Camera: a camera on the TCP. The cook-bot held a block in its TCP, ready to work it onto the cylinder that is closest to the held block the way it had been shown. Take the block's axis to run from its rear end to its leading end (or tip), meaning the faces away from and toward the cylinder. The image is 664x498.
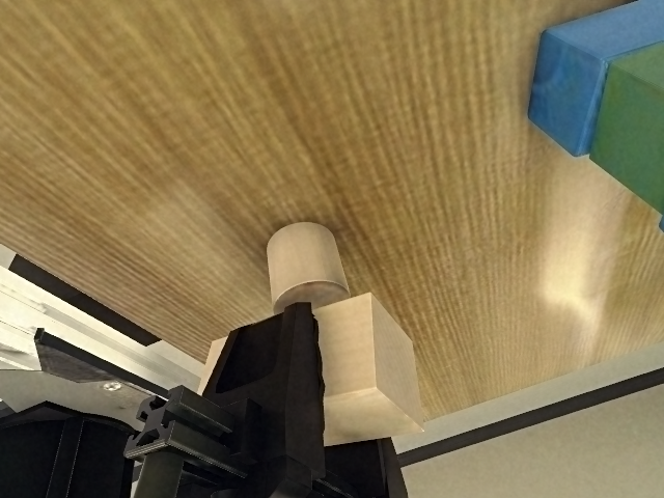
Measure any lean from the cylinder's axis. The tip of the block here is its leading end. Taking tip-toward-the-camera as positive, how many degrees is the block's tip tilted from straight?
-2 degrees
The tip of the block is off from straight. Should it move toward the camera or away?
toward
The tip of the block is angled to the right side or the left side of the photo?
It is angled to the right side.
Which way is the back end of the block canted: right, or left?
It's canted left.
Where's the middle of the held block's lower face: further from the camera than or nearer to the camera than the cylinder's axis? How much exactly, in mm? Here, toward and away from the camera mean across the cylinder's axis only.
Nearer, 0.8 mm
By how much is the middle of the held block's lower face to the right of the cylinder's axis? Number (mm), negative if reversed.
-3.2
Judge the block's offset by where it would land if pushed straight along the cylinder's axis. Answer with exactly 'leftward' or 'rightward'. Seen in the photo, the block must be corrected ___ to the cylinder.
rightward
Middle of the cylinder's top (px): [312, 306]
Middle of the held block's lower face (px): [309, 340]
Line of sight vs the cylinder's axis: 55°
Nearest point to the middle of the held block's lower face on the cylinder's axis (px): [319, 340]
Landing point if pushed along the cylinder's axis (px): [304, 307]
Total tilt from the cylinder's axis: 14°
